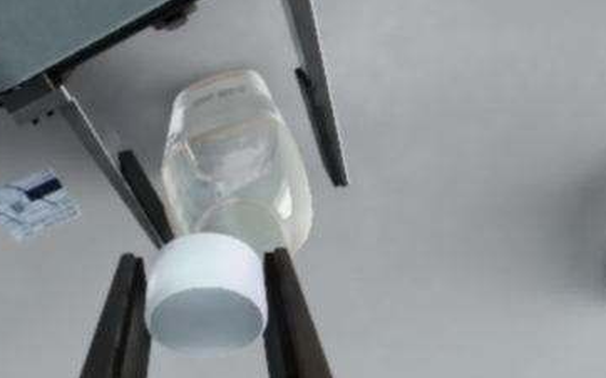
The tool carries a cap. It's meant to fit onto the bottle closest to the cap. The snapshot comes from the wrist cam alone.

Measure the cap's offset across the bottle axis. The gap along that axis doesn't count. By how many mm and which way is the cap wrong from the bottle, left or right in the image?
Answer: 13.2 mm left

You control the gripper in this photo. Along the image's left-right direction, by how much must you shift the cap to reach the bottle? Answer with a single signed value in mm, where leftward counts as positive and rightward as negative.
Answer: -13.2 mm

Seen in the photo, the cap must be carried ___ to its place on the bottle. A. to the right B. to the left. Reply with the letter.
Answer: A

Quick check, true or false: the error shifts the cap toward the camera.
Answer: True

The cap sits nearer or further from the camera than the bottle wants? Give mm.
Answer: Nearer, 6.1 mm.

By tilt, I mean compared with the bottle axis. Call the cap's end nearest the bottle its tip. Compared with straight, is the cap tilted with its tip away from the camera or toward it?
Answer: It's tilted with its tip toward the camera.

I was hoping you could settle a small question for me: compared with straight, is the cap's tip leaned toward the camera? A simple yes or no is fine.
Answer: Yes

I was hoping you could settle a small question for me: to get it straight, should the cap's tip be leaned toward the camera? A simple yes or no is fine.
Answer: No
